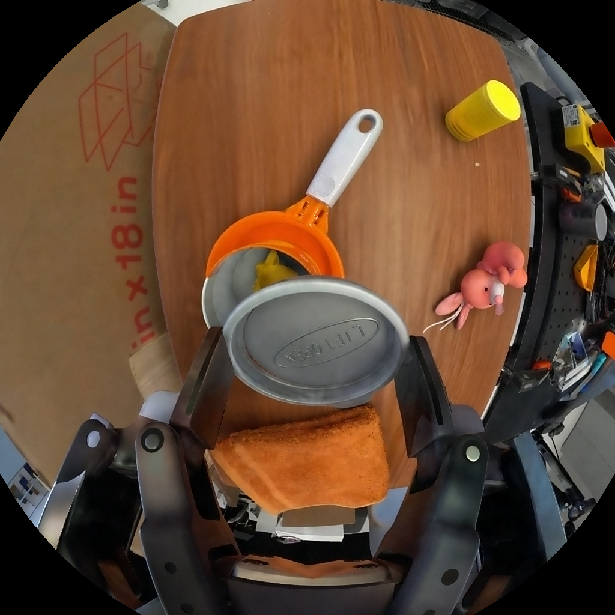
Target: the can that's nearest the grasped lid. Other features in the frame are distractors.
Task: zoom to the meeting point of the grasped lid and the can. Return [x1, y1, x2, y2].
[140, 100, 520, 480]
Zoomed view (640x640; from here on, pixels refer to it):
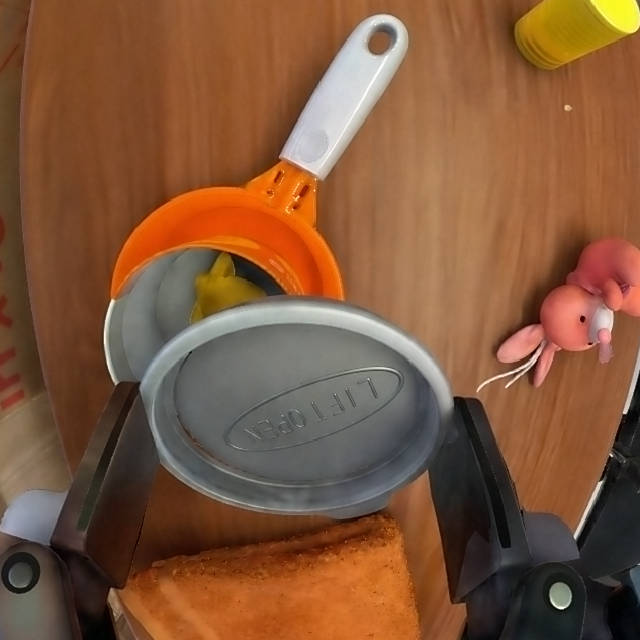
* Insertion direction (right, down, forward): [0.04, -0.32, 0.95]
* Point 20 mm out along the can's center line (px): (184,379)
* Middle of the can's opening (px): (201,353)
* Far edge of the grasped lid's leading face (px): (257,477)
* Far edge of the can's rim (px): (179,437)
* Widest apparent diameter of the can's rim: 204 px
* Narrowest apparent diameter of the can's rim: 189 px
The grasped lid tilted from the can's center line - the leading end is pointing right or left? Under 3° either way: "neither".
Left
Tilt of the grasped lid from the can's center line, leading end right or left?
Left
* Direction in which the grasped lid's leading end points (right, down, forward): [0.05, -0.63, 0.78]
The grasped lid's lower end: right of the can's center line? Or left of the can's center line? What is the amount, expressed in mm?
Right, 27 mm
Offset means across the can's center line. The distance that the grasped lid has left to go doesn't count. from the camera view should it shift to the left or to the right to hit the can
to the left
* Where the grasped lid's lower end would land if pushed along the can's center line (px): (296,361)
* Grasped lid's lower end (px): (296,409)
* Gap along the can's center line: 30 mm
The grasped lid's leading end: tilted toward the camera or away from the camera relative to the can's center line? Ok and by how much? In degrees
Toward, 19.4°
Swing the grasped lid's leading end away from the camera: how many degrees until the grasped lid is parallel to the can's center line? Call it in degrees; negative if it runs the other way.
19.4
